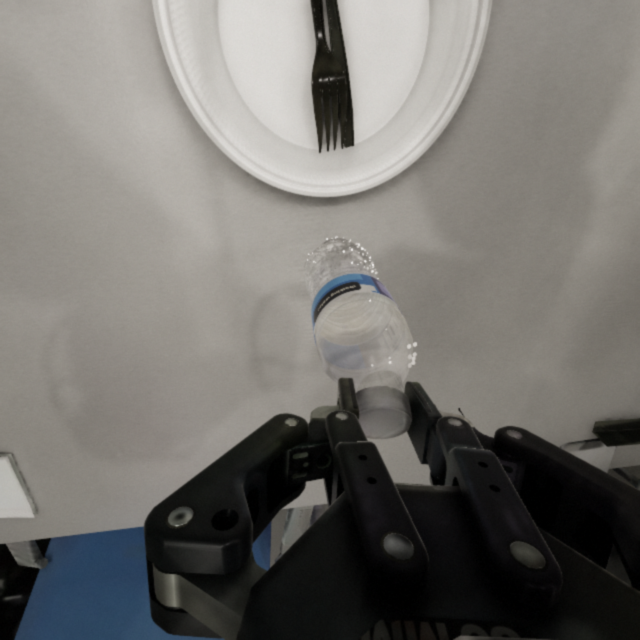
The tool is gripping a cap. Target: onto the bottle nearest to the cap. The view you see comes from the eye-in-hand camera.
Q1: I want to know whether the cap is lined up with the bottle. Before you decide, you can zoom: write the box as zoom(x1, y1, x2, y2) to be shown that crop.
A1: zoom(330, 350, 430, 450)
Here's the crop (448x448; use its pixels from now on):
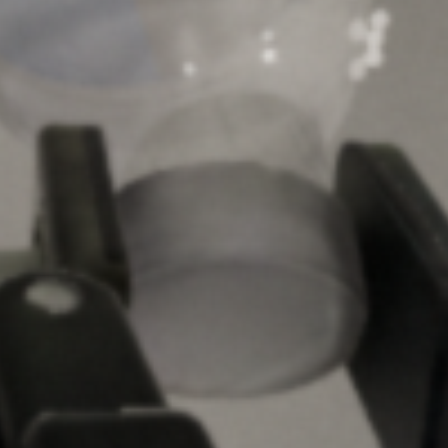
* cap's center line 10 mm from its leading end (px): (225, 318)

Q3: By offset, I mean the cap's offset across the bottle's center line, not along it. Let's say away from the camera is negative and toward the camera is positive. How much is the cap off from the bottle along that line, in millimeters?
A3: +5 mm

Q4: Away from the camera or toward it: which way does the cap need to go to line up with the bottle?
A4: away
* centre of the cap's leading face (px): (216, 236)
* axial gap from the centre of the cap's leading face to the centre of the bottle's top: 5 mm

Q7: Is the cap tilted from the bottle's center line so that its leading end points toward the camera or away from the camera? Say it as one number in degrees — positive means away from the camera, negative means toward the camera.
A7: -10

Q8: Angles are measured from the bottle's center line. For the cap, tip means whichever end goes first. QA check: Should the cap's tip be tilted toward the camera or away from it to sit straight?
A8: The tip should be tilted 10° away from the camera.

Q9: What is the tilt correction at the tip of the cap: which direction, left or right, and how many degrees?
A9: Left, 11°

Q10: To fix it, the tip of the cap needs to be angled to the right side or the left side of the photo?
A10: It needs to be angled to the left side.
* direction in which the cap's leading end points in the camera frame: [0.04, -0.68, 0.73]
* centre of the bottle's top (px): (243, 226)
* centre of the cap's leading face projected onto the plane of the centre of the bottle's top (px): (205, 202)
